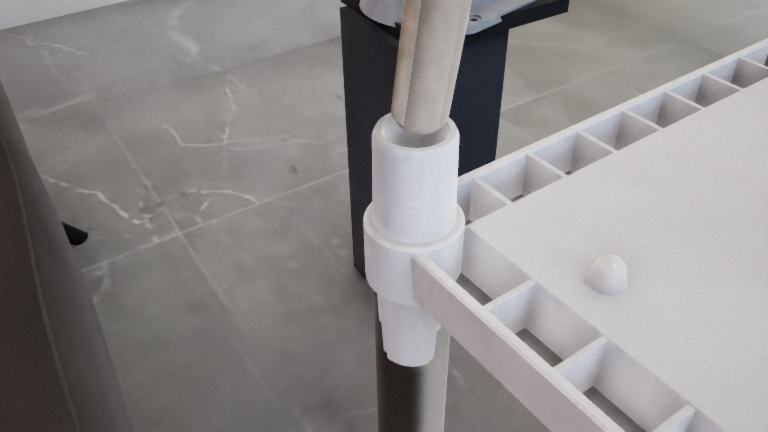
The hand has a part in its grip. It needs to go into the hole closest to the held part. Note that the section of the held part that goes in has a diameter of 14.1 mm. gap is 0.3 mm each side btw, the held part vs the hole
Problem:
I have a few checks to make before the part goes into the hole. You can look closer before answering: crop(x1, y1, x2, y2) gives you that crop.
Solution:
crop(340, 0, 550, 210)
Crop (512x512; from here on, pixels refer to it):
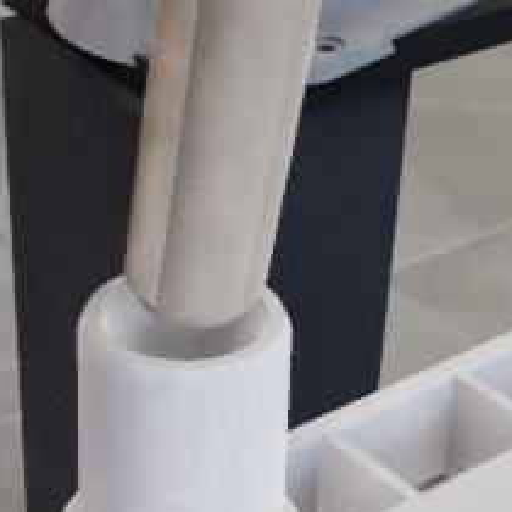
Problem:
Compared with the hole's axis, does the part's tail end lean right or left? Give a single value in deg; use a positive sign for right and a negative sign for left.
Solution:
6
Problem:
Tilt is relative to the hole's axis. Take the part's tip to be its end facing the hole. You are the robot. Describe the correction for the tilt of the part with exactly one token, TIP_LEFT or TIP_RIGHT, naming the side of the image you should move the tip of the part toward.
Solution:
TIP_RIGHT
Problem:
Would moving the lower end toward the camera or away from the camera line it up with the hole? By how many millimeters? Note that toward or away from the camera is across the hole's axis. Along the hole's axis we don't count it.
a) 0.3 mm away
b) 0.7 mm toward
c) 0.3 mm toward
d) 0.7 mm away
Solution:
d
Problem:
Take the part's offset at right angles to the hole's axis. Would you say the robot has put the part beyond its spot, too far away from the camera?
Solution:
No
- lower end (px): (187, 297)
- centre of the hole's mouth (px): (184, 314)
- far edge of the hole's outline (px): (185, 272)
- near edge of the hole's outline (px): (183, 358)
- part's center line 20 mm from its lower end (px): (217, 98)
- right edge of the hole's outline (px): (266, 315)
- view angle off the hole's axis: 58 degrees
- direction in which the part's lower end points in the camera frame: [-0.09, 0.76, 0.65]
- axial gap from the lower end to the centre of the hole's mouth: 2.2 mm
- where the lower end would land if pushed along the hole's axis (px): (187, 317)
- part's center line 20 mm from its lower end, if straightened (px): (191, 94)
